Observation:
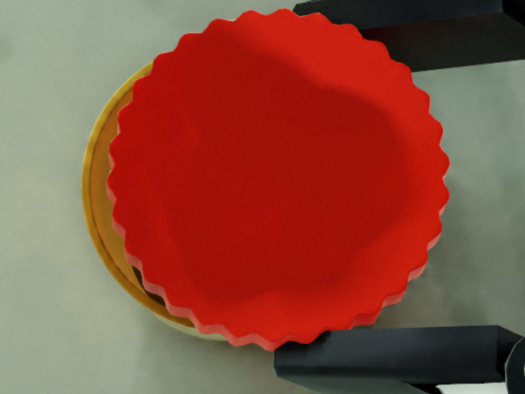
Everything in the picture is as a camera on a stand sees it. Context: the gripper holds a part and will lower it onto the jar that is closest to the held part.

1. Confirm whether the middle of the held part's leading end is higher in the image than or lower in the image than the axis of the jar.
lower

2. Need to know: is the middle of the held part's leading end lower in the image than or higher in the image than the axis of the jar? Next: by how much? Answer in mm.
lower, 1.6 mm

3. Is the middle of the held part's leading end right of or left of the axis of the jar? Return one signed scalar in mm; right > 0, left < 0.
6.9

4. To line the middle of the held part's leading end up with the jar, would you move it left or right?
left

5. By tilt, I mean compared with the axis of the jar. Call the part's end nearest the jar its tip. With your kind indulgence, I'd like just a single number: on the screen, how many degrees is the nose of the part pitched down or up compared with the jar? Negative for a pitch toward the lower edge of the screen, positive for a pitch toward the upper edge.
-3°

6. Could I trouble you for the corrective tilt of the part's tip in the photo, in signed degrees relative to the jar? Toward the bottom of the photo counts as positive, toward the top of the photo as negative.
-3°

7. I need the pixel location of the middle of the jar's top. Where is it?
x=228, y=183

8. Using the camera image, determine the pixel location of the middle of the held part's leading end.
x=276, y=183

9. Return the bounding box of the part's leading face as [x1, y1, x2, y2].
[107, 22, 444, 352]

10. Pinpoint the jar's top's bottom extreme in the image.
x=229, y=333

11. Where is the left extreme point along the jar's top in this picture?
x=78, y=183

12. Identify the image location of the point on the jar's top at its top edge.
x=227, y=38

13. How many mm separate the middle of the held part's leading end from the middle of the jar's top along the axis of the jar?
Hard to tell from nearly end-on: roughly 0 to 20 mm. A side view would settle it.

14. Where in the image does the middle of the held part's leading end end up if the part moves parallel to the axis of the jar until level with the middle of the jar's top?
x=273, y=194

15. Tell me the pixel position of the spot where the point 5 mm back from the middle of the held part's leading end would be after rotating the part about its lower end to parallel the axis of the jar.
x=277, y=177
